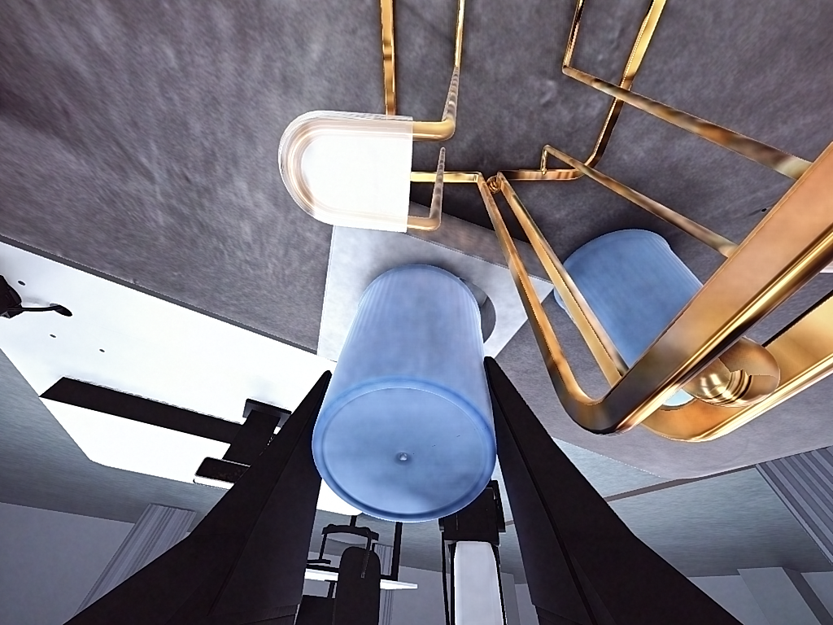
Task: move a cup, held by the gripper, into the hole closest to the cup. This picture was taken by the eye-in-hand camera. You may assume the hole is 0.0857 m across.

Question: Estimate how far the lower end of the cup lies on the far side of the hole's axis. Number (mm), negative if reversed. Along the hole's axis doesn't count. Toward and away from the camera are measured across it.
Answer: -11.5
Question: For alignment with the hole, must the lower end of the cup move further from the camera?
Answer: Yes
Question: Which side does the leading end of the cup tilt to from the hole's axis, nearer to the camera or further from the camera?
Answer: Further
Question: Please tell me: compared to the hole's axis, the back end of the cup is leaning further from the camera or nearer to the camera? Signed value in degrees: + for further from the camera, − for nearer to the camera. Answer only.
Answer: -23
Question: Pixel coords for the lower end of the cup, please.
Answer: (417, 326)
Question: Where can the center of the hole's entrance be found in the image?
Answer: (436, 323)
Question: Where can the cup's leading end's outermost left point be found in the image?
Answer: (355, 323)
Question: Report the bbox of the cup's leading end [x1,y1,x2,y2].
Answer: [355, 264, 480, 379]
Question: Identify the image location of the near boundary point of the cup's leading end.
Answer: (419, 263)
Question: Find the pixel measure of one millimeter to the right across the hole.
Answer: 1.3
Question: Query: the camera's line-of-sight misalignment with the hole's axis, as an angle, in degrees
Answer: 44 deg
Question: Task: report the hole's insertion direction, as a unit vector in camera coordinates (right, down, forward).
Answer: [0.07, -0.66, 0.75]
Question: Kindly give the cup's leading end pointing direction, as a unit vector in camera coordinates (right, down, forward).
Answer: [0.04, -0.32, 0.95]
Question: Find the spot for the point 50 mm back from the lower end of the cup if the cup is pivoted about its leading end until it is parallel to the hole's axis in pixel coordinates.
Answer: (411, 391)
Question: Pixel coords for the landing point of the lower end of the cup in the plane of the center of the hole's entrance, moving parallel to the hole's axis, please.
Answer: (419, 310)
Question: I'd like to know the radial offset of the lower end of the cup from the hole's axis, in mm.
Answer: 17.6 mm
